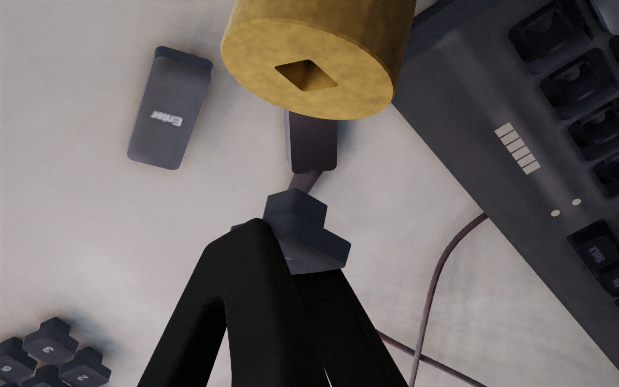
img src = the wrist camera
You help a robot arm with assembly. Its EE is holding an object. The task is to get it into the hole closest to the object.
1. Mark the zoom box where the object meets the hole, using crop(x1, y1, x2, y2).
crop(180, 0, 510, 330)
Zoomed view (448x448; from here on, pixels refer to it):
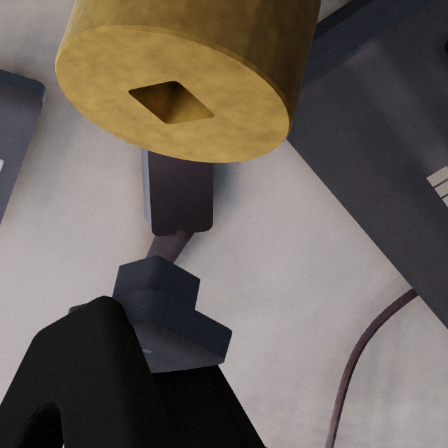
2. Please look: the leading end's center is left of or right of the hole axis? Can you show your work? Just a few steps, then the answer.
Leading end at (159, 273), hole at (171, 103)
Gap along the axis ≈ 24.0 mm
Pushed straight in, it lands at (201, 123)
Its miss has a component of 34.1 px right
Scale that way ≈ 6.9 px/mm
Offset = 34.1 / 6.9 = 4.9 mm
Answer: right
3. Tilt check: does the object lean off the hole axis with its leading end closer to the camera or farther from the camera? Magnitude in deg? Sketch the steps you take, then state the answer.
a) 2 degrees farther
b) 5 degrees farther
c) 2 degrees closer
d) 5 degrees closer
Leading end at (159, 273)
10 mm back along its center line: (145, 340)
If it were straight, that would be at (140, 341)
The difference has a component of 1.6 px closer to the camera
At about 1.82 px/mm, that's 1.6 / 1.82 = 0.9 mm
Its rear end leans asin(0.9 / 10) = 5° that way, so its leading end points farther from the camera
Answer: b
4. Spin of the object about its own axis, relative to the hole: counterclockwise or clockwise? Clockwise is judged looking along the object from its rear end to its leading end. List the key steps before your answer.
Across its leading end, its midline runs from (136, 260) to (181, 285)
Matched to the hole, that would run from (139, 259) to (178, 286)
So it's rolled about 8° counterclockwise
Answer: counterclockwise
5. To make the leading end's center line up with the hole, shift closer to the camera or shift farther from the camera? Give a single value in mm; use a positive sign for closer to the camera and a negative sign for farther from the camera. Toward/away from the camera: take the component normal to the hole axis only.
3.2
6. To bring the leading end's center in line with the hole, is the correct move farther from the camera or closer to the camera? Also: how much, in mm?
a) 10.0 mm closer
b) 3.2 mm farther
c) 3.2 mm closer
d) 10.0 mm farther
c
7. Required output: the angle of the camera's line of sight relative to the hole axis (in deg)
62
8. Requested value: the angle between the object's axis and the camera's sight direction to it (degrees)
67
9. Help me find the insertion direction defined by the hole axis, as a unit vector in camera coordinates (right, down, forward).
[0.25, -0.91, 0.33]
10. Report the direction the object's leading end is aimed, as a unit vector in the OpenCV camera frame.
[0.18, -0.89, 0.41]
